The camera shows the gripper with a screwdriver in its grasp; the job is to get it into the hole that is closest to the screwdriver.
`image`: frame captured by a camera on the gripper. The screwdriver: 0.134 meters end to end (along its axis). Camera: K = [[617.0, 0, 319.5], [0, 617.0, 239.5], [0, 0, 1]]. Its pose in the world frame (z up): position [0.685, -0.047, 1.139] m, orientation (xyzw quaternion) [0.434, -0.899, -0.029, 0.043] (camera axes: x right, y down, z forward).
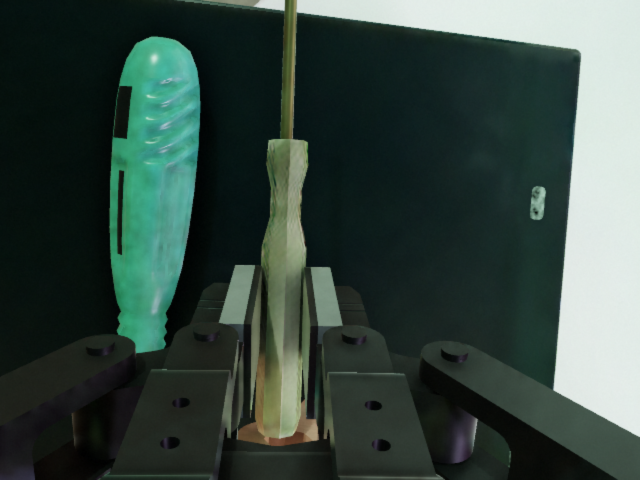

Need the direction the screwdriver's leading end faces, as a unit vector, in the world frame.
[-0.76, 0.65, 0.03]
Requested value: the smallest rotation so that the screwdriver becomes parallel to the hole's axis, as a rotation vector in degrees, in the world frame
[-1, -1, -4]
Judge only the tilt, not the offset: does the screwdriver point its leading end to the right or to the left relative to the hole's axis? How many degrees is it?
4° right
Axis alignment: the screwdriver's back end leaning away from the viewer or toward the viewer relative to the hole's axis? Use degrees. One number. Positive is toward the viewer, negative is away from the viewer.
-1
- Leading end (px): (277, 430)
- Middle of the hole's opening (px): (288, 440)
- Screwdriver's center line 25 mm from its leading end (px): (280, 336)
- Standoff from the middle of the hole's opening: 2.1 mm
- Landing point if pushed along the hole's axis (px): (276, 438)
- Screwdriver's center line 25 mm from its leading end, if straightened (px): (287, 337)
